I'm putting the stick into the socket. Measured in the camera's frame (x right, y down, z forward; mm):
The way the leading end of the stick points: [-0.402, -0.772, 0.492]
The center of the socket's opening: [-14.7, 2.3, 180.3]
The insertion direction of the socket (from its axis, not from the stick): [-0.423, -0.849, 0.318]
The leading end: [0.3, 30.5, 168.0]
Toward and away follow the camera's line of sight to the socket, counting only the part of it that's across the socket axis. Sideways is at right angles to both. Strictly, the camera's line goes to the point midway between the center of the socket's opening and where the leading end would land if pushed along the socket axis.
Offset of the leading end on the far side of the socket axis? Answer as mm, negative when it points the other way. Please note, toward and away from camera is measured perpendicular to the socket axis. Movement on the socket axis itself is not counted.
-1.6

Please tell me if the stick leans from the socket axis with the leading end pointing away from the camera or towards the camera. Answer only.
Away

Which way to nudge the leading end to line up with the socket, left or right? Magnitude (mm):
0.7 mm left
